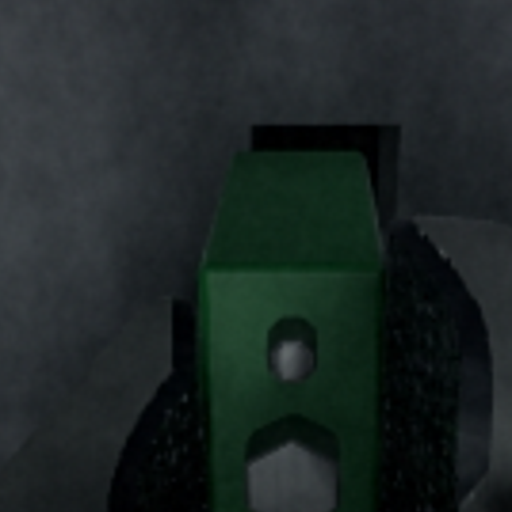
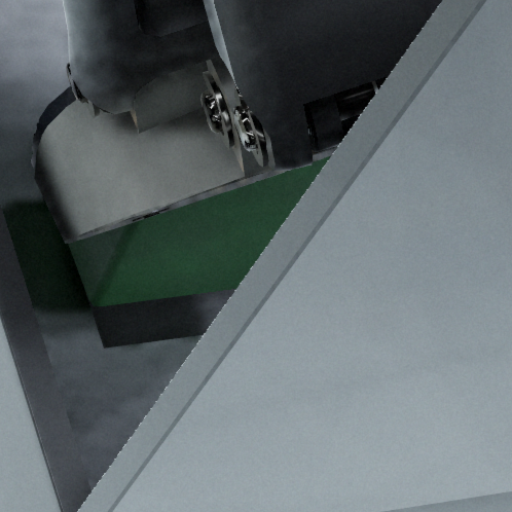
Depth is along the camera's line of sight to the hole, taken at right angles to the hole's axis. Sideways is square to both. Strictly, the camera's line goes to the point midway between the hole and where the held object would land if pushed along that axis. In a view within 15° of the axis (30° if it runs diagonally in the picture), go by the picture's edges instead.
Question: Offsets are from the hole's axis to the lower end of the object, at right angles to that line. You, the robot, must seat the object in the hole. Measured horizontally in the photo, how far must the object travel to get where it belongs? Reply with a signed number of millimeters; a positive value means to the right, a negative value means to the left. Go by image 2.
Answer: +4.1 mm
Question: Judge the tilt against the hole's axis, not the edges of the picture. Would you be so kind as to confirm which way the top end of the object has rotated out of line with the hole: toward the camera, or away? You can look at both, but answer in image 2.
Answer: Away
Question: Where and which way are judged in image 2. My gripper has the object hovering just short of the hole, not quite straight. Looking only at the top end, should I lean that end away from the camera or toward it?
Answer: Toward the camera.
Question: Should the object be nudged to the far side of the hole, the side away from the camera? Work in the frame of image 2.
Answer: No
